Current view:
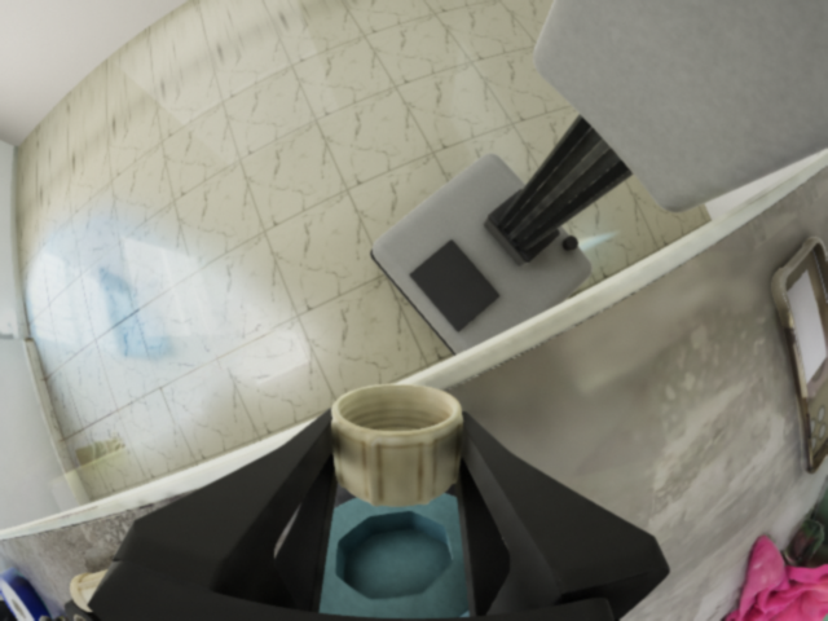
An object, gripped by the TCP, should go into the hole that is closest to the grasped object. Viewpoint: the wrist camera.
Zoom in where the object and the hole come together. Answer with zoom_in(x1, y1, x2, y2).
zoom_in(290, 301, 610, 621)
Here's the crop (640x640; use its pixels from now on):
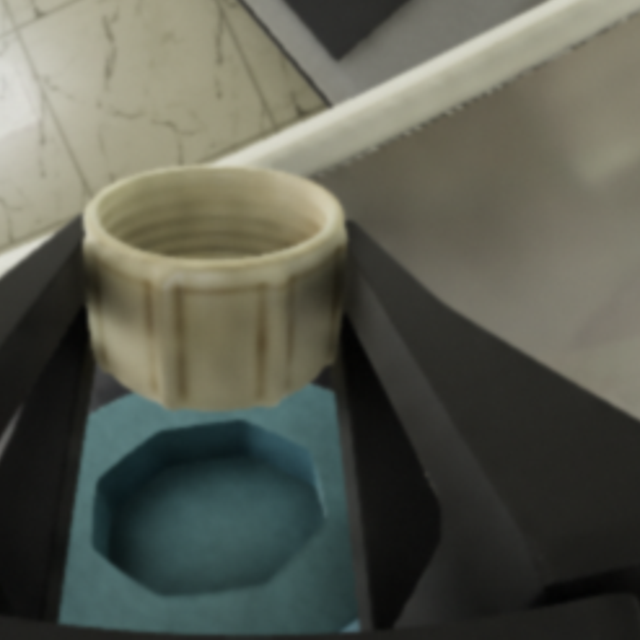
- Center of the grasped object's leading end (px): [215, 348]
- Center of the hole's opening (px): [205, 501]
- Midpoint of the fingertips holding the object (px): [216, 249]
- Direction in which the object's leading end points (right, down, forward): [0.00, 0.99, 0.15]
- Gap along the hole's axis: 32 mm
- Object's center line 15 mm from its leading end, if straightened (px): [199, 272]
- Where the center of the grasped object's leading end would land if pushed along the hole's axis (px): [244, 473]
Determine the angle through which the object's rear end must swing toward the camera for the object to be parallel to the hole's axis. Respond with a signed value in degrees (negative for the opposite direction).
4
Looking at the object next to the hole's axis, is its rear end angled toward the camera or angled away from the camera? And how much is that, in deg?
4° away
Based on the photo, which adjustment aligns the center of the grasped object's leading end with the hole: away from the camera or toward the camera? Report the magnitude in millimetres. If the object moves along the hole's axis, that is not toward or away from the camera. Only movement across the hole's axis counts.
5 mm toward
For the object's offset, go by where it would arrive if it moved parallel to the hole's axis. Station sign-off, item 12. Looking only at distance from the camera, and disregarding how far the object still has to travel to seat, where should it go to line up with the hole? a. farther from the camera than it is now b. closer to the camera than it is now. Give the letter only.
b
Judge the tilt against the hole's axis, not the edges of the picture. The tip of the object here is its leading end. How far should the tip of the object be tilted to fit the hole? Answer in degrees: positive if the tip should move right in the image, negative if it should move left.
+9°
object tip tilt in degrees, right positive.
-9
